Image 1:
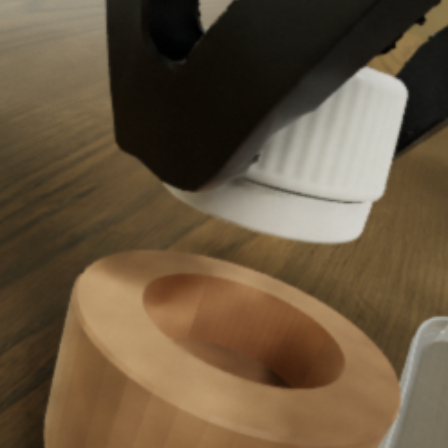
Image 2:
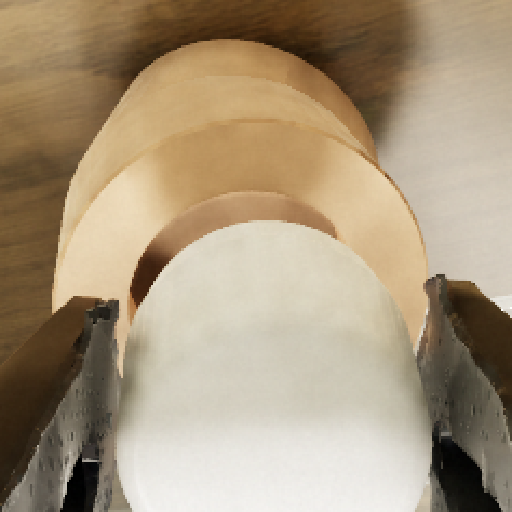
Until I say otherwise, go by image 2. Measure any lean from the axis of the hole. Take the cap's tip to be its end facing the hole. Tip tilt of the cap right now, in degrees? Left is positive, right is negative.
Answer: -7°
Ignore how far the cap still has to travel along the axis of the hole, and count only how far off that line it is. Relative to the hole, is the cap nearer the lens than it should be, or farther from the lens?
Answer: Nearer
